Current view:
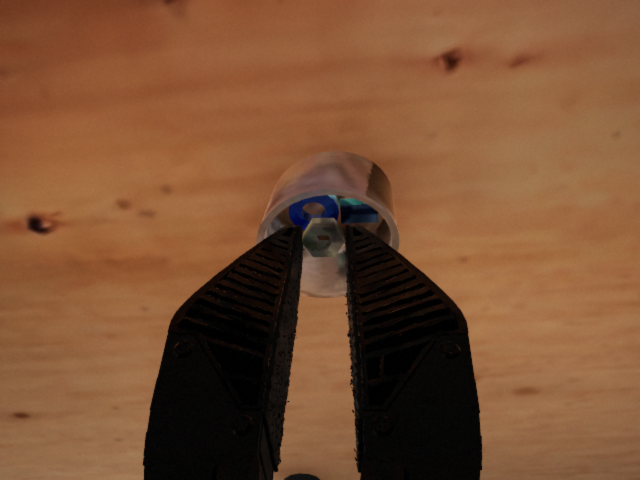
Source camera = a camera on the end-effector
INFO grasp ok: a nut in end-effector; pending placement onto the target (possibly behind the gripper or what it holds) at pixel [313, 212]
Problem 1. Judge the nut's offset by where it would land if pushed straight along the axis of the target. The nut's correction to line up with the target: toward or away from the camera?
Toward
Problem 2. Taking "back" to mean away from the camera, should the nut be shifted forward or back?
forward
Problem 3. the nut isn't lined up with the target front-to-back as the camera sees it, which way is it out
back, away from the camera
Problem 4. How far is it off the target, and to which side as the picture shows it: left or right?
3 mm to the right
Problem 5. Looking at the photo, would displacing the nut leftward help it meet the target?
Yes
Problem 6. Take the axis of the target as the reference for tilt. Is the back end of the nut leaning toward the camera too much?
Yes
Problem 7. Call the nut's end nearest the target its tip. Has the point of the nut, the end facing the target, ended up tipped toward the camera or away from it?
Away from it
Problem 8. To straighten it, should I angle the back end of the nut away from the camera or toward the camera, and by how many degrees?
Away from the camera, 4.7 degrees
